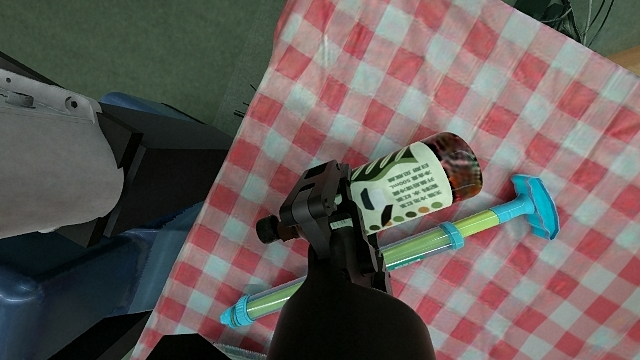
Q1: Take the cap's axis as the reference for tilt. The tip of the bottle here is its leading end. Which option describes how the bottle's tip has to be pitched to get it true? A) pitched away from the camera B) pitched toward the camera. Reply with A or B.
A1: B

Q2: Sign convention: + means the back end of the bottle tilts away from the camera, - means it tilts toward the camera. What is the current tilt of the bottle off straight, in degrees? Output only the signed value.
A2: -4

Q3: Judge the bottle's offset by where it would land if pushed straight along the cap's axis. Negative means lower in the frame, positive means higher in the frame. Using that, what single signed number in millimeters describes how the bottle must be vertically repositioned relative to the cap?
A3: +8.1 mm

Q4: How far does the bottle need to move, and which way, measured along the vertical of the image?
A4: 8.1 mm toward the top

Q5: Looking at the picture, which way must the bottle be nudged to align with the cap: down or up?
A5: Up
